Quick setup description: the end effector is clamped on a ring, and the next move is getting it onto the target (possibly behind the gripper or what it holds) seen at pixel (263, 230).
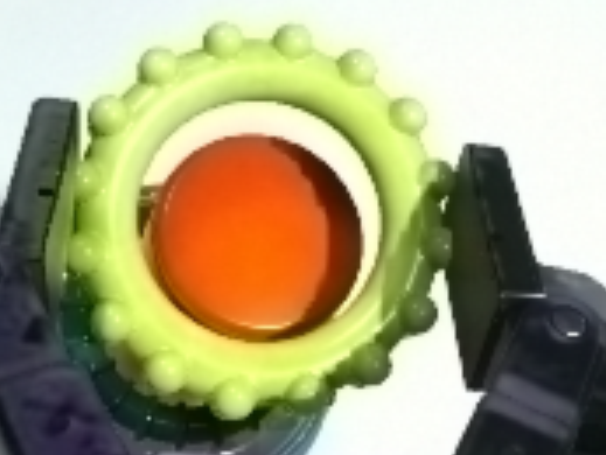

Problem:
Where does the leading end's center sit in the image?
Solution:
(256, 226)
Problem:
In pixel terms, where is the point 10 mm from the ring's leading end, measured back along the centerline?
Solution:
(262, 218)
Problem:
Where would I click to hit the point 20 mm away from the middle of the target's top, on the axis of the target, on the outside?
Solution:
(290, 196)
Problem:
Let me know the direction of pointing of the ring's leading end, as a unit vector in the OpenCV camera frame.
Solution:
[-0.13, 0.15, 0.98]
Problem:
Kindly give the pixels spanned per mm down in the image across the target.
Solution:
5.2
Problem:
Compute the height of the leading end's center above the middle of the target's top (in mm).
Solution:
8
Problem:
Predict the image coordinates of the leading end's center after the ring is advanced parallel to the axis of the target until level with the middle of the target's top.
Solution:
(247, 238)
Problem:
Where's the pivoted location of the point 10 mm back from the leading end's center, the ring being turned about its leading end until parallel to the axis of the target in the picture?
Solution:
(269, 208)
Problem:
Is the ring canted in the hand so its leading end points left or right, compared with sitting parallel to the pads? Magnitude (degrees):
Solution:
0 degrees
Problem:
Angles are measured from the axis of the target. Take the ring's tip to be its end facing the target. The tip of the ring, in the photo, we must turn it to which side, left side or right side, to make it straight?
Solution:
left
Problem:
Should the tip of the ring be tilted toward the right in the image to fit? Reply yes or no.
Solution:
no
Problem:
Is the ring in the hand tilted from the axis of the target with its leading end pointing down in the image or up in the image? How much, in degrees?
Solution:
9 degrees up
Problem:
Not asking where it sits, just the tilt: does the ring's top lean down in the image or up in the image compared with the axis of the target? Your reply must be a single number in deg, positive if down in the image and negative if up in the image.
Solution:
9
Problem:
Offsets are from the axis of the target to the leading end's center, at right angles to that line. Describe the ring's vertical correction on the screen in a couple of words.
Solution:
Move it up
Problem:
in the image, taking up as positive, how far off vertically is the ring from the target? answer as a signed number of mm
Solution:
-2 mm
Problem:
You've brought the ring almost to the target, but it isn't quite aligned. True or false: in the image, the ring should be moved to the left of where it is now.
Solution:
False
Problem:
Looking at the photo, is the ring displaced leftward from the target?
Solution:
Yes
